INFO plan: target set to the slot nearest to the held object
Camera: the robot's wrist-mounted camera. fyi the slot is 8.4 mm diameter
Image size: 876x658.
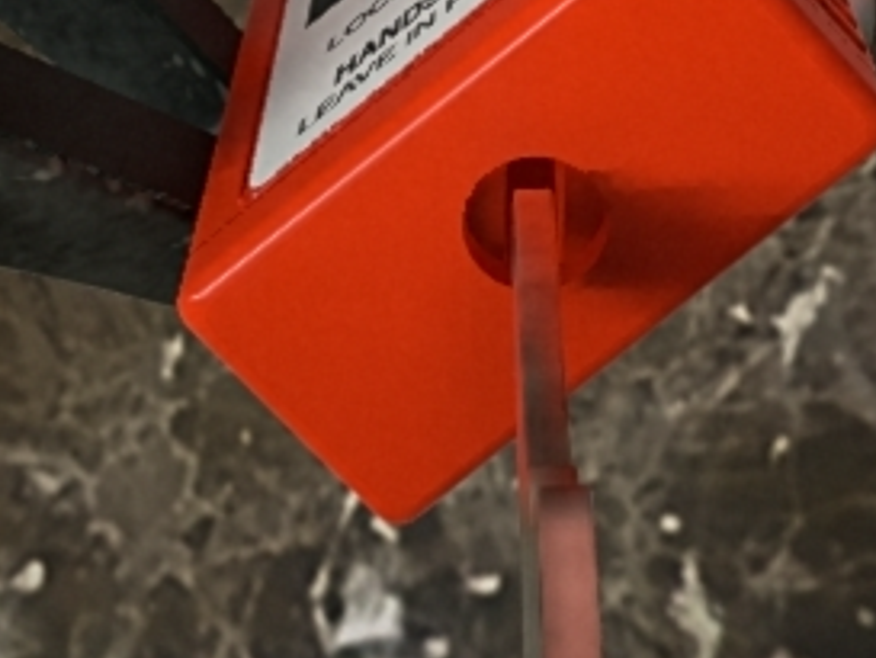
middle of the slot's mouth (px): [535, 223]
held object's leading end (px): [531, 219]
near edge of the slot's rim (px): [532, 155]
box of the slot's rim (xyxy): [461, 156, 608, 291]
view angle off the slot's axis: 29°
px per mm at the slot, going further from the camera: 16.1
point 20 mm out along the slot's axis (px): [545, 435]
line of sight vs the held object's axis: 31°
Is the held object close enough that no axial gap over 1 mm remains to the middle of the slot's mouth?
yes
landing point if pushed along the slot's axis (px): [531, 218]
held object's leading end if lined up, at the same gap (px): [535, 224]
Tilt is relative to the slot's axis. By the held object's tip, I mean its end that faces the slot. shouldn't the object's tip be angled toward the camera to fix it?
no
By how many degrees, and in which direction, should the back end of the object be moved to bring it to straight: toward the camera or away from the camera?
2°, toward the camera
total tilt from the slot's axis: 2°
